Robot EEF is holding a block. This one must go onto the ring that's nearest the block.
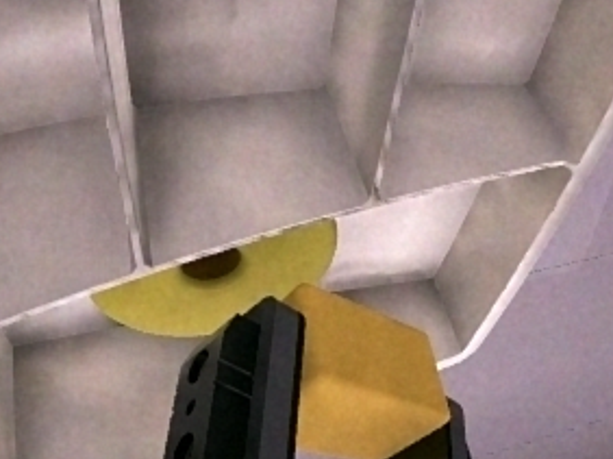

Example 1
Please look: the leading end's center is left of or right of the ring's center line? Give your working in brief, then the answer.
Leading end at [333, 336], ring at [212, 269]
Gap along the axis ≈ 32.9 mm
Pushed straight on, it lands at [299, 219]
Its miss has a component of 96.6 px right
Scale that way ≈ 4.15 px/mm
Offset = 96.6 / 4.15 = 23.3 mm
Final answer: Right
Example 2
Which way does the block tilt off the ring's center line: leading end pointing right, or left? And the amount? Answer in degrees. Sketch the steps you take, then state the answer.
Leading end at [333, 336]
20 mm back along its center line: [349, 419]
If it were straight, that would be at [357, 421]
The difference has a component of 8.0 px left
At about 5.08 px/mm, that's 8.0 / 5.08 = 1.6 mm
Its back end leans asin(1.6 / 20) = 5° that way, so its leading end points right
Final answer: Right, 5 deg
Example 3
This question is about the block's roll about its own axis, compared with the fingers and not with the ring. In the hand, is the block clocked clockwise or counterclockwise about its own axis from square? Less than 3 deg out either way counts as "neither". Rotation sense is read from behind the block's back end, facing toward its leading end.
neither
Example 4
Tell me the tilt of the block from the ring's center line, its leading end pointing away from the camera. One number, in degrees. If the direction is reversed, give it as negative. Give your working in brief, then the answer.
If it were straight, the block would be seen about 61° from end-on
It's seen about 56° from end-on
Its back end leans 61 - 56 = 5° toward the camera, so its leading end points away from the camera
Final answer: 5
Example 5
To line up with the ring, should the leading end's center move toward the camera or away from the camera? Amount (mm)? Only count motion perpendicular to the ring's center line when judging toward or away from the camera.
Away, 11.1 mm
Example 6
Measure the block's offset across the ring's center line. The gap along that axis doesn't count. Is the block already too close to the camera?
Yes
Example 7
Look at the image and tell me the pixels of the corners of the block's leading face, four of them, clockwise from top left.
[230, 343], [301, 276], [430, 330], [357, 382]
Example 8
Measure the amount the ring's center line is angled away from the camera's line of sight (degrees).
53 deg
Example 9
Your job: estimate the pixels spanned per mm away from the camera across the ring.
2.4
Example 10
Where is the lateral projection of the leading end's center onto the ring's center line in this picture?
[234, 385]
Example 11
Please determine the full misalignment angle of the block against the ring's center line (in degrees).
7 deg
